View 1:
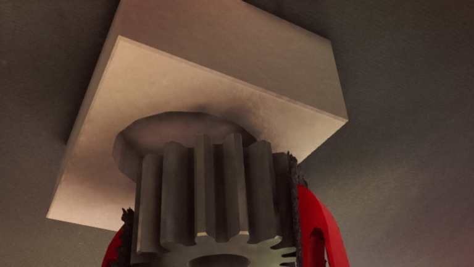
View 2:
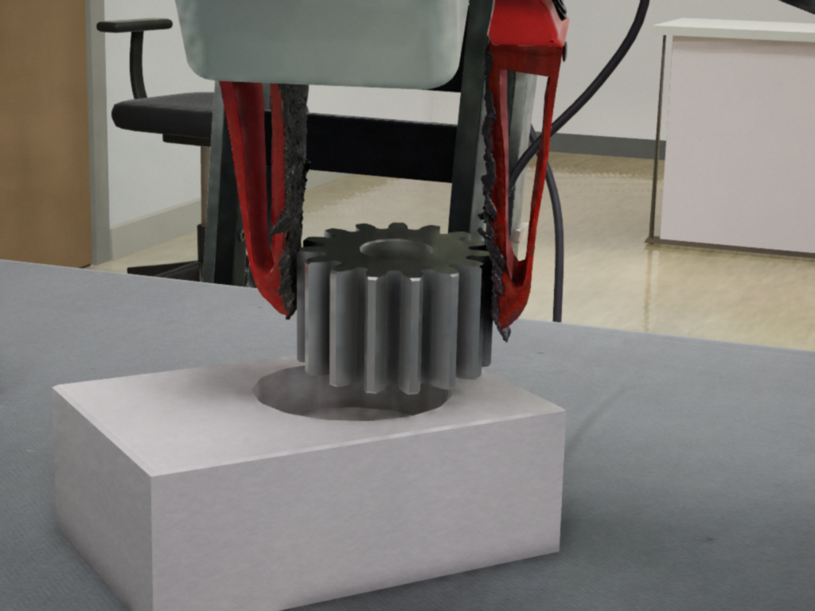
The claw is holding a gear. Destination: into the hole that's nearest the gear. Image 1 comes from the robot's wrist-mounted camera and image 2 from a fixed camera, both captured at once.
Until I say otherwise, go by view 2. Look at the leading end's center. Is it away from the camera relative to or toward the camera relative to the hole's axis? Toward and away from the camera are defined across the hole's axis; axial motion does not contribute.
Toward
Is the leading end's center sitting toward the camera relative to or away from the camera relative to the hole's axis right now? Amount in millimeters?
Toward, 1.4 mm
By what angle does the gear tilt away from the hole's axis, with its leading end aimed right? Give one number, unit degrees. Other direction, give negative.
0
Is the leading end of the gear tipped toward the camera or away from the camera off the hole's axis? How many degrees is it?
Away, 5°
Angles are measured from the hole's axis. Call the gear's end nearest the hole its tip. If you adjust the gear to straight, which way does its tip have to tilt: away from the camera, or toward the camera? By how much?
Toward the camera, 5 degrees
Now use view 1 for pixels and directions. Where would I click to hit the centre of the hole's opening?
[188, 159]
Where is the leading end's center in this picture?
[215, 174]
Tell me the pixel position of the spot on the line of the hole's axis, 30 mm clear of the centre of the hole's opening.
[181, 257]
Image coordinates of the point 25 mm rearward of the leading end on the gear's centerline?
[218, 263]
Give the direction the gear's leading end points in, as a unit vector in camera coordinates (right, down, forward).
[-0.06, -0.83, 0.55]
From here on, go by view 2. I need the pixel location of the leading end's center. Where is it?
[394, 358]
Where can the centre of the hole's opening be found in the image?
[352, 389]
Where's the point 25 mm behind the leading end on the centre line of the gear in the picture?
[396, 249]
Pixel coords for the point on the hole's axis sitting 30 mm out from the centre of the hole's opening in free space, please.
[354, 257]
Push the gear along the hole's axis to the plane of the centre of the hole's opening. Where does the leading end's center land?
[393, 392]
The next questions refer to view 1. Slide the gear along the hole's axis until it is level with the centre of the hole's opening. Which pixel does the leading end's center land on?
[215, 151]
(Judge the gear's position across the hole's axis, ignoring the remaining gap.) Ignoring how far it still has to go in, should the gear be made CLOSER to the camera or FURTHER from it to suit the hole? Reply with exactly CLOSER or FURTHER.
FURTHER
